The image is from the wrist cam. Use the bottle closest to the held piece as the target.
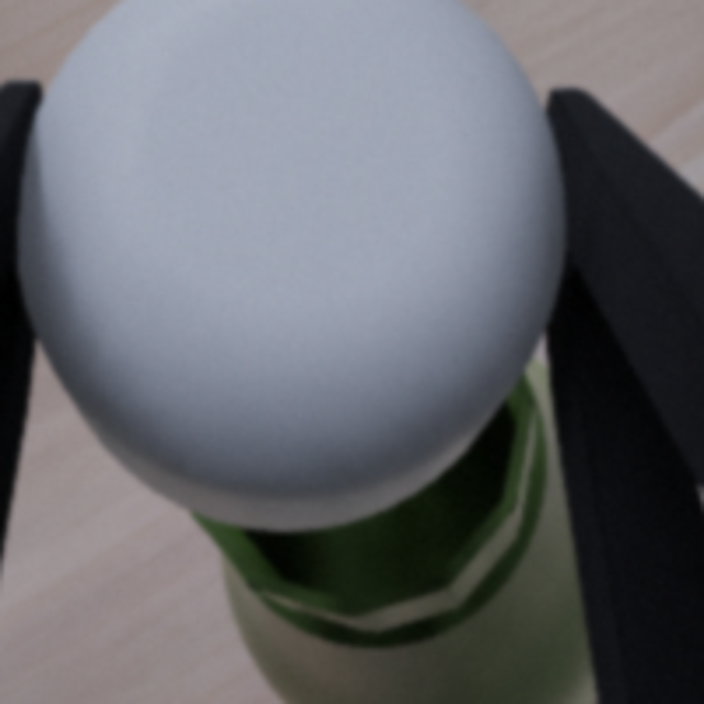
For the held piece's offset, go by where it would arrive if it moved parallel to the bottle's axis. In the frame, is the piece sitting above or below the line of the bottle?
Above
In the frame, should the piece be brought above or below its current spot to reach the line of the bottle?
Below
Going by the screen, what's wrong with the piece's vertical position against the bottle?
It's high
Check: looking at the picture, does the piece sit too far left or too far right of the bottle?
Too far left
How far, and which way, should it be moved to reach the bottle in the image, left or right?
2.6 mm right
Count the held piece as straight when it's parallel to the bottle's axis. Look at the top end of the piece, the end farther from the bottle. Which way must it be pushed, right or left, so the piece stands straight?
Left
